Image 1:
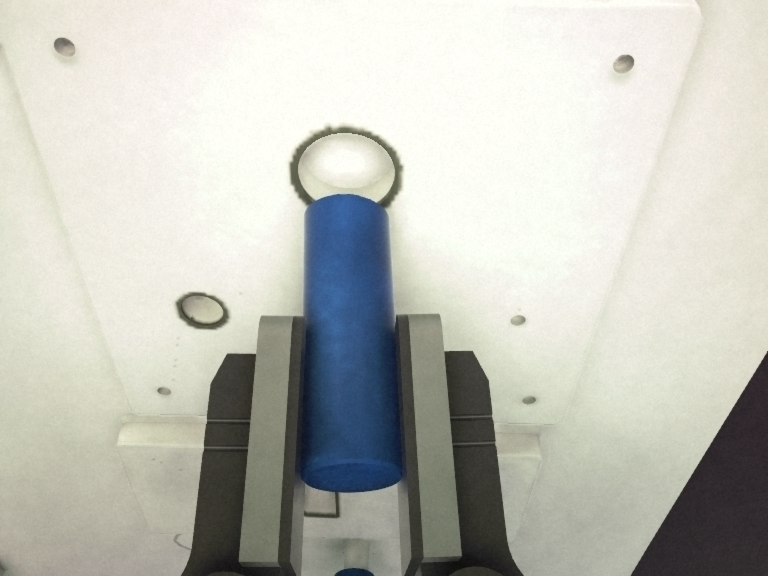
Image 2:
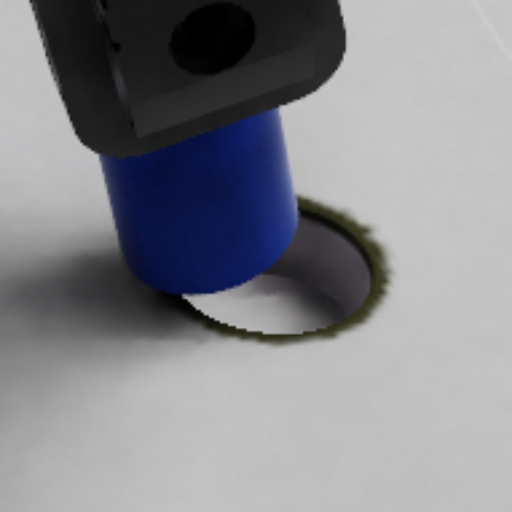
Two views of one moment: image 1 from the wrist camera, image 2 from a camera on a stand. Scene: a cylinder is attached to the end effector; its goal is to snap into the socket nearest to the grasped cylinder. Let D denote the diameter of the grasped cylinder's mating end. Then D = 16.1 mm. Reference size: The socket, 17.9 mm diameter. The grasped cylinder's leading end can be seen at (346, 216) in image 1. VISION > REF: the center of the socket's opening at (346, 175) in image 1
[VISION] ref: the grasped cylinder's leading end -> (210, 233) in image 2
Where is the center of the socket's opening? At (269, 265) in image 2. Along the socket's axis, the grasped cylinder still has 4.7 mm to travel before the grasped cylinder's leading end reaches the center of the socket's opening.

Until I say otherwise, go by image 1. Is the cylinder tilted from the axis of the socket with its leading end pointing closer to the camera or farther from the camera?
Closer
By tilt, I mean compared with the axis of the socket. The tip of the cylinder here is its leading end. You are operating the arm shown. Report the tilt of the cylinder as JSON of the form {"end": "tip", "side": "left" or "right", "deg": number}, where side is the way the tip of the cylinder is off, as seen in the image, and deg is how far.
{"end": "tip", "side": "left", "deg": 4.3}
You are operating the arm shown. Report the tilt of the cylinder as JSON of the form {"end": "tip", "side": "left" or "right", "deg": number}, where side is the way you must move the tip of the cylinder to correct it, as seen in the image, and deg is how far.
{"end": "tip", "side": "right", "deg": 4.3}
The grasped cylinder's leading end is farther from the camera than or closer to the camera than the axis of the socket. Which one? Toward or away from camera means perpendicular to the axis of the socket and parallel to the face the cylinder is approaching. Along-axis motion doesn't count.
Farther
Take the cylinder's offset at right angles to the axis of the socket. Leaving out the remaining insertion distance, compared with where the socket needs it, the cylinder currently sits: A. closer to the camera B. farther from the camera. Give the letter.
B
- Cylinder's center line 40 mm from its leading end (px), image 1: (350, 422)
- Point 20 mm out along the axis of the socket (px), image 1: (340, 248)
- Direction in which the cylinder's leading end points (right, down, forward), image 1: [-0.04, -0.86, 0.52]
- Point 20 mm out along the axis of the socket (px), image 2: (289, 77)
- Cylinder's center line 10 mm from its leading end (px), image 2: (192, 149)
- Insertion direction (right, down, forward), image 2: [-0.06, 0.85, 0.52]
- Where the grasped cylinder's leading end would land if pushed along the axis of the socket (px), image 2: (206, 276)
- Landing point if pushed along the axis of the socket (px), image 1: (348, 201)
